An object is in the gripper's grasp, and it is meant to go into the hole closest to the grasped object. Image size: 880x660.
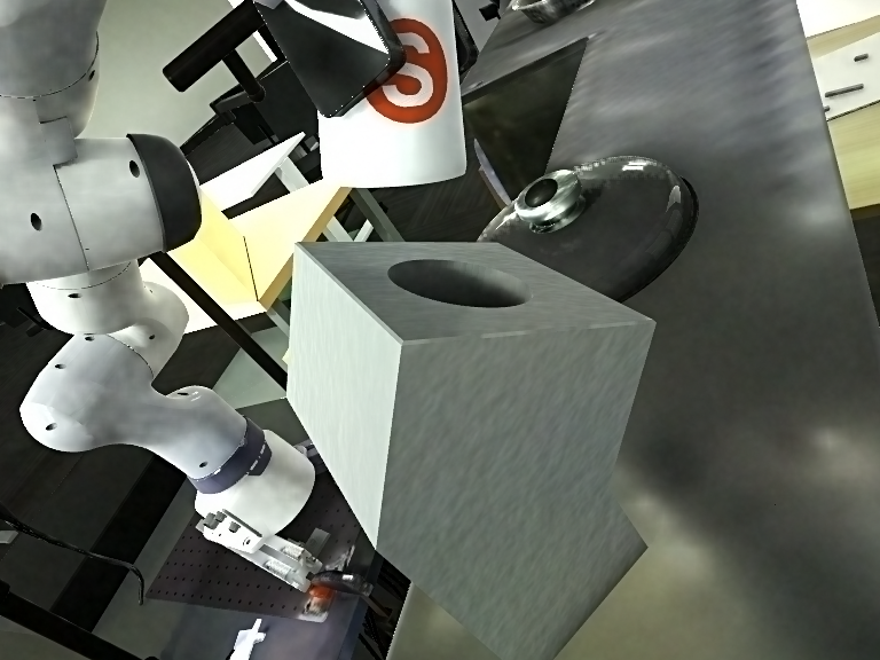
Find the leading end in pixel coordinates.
[395, 177]
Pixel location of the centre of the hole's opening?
[460, 281]
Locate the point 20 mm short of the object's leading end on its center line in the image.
[388, 90]
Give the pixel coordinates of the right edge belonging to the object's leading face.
[466, 173]
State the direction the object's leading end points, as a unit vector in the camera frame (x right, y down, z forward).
[0.05, 0.93, 0.37]
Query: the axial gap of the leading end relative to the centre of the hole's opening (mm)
21.2 mm
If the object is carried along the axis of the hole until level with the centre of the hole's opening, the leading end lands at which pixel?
[386, 259]
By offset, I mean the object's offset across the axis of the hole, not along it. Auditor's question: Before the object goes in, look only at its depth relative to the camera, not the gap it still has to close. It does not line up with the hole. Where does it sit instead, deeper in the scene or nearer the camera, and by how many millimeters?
Deeper in the scene, 9.7 mm
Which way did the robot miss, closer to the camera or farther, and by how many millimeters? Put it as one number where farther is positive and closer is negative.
+9.7 mm
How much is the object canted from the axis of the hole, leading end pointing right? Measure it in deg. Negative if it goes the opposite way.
11
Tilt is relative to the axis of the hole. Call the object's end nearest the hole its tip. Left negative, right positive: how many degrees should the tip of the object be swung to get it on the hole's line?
-11°
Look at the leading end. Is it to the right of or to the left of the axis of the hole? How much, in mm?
left, 19.3 mm
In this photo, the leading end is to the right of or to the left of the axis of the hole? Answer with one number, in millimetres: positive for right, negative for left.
-19.3
